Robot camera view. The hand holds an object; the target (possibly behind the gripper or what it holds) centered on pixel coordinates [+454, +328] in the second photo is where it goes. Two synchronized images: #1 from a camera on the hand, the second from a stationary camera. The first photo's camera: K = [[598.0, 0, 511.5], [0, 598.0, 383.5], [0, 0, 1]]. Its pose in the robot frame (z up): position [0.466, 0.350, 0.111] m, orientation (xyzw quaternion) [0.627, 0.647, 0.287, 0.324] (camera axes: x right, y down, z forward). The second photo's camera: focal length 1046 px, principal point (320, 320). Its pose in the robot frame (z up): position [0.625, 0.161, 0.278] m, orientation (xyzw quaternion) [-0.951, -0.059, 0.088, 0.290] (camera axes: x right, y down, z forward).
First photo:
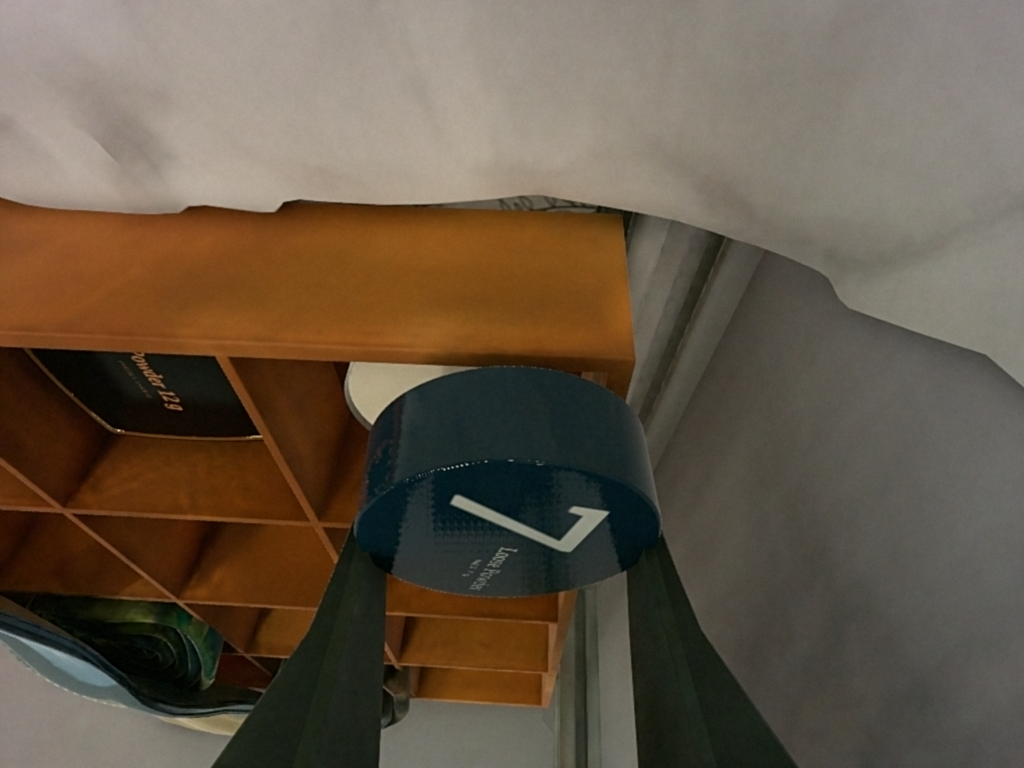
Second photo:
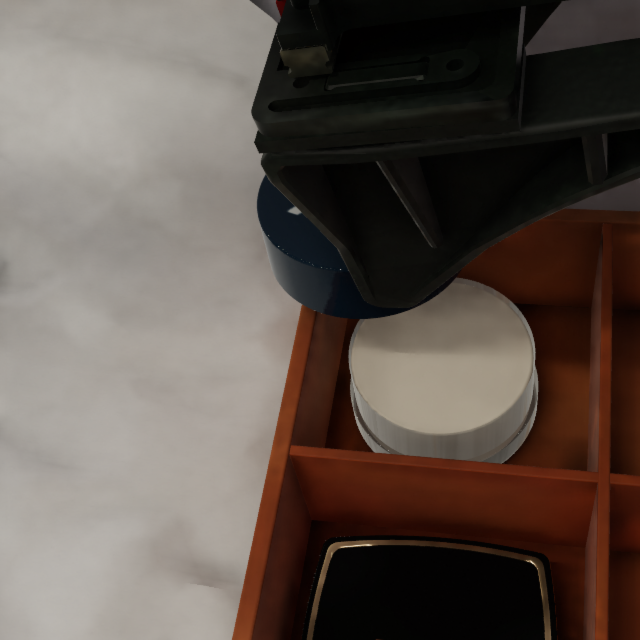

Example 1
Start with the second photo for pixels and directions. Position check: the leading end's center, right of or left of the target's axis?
left

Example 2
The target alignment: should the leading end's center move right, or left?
right

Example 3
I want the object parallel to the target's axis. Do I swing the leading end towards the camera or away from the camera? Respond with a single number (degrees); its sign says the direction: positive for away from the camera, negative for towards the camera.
+4.7

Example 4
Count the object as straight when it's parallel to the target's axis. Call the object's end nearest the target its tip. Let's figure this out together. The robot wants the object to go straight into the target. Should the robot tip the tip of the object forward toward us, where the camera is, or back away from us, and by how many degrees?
Back away from us, 4.7 degrees.

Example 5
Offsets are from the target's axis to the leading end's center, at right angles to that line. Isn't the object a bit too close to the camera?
No

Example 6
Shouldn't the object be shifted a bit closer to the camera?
Yes
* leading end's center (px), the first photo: (507, 455)
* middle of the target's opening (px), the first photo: (434, 463)
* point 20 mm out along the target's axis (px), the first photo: (422, 534)
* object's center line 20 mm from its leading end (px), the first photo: (508, 543)
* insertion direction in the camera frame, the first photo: [0.06, -0.78, 0.63]
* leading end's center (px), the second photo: (368, 240)
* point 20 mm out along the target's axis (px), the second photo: (452, 287)
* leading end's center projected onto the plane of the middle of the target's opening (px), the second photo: (373, 267)
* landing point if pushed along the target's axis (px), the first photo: (510, 407)

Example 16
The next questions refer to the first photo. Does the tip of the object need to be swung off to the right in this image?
Yes.

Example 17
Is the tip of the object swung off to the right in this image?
No.
